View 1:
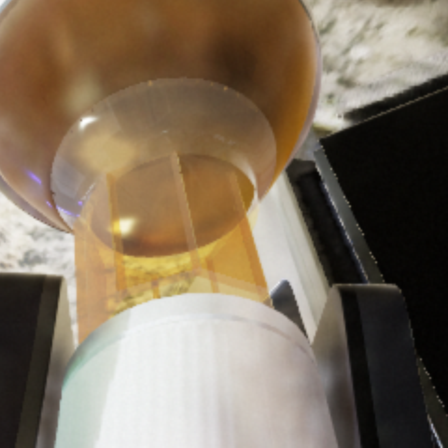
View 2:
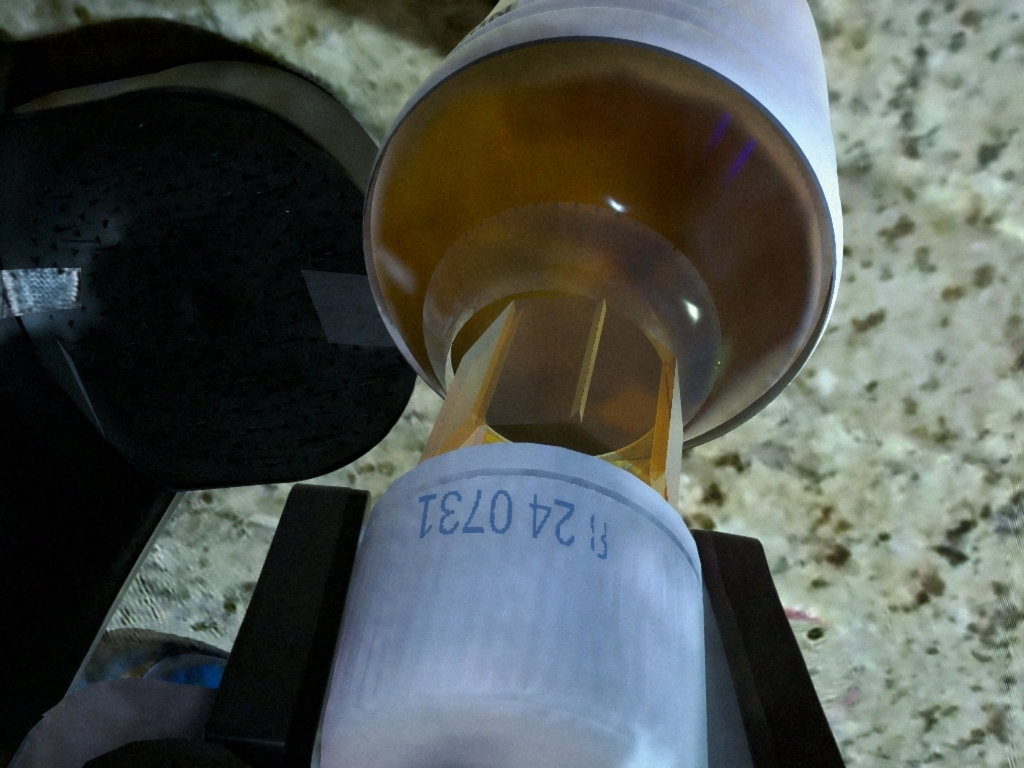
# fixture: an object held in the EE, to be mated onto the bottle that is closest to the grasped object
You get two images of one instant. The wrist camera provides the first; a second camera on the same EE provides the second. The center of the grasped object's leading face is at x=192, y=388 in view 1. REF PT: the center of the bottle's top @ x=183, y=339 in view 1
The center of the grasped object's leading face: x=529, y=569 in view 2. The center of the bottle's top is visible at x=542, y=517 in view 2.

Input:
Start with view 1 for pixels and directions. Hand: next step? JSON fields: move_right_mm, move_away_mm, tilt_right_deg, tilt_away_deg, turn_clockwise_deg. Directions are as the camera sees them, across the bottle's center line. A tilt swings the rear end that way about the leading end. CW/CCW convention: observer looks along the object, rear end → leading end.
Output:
{"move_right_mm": 0.0, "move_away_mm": 0.1, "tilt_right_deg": 4, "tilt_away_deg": 7, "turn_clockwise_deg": 0}
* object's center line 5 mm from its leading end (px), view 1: x=195, y=423
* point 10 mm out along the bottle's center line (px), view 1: x=195, y=408
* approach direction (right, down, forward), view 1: [-0.21, -0.64, 0.73]
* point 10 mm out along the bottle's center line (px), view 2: x=524, y=588
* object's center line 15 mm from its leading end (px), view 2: x=511, y=711
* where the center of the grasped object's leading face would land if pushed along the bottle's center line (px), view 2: x=542, y=518
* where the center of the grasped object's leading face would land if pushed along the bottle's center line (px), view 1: x=183, y=338
